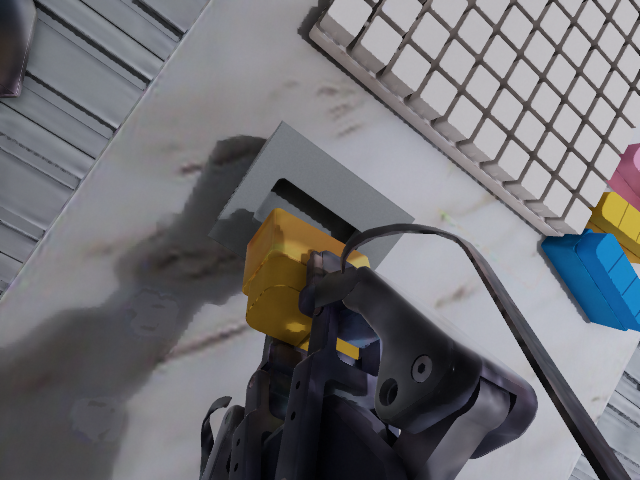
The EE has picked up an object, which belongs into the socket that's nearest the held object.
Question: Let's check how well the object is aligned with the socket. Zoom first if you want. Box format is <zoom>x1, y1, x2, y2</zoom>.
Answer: <zoom>180, 130, 400, 350</zoom>
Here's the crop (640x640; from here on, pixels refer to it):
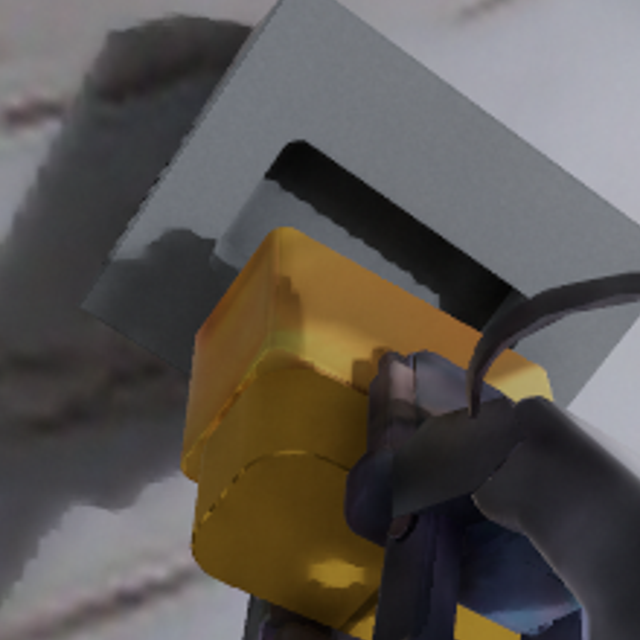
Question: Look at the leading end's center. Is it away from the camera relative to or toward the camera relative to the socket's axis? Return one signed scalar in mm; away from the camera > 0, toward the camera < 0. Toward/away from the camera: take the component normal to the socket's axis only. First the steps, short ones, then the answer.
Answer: Leading end at [375, 359], socket at [376, 287]
Gap along the axis ≈ 27.0 mm
Pushed straight in, it lands at [372, 320]
Its miss has a component of 33.2 px away from the camera
Scale that way ≈ 4.43 px/mm
Offset = 33.2 / 4.43 = 7.5 mm
=> +7.5
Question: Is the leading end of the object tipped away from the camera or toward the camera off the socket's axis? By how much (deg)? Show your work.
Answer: Leading end at [375, 359]
10 mm back along its center line: [378, 390]
If it were straight, that would be at [377, 376]
The difference has a component of 15.3 px away from the camera
At about 5.05 px/mm, that's 15.3 / 5.05 = 3.0 mm
Its rear end leans asin(3.0 / 10) = 17° that way, so its leading end points toward the camera
=> 17° toward
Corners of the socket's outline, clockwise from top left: [293, 132], [544, 308], [451, 428], [202, 265]
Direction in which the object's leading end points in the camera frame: [-0.07, -0.56, 0.83]
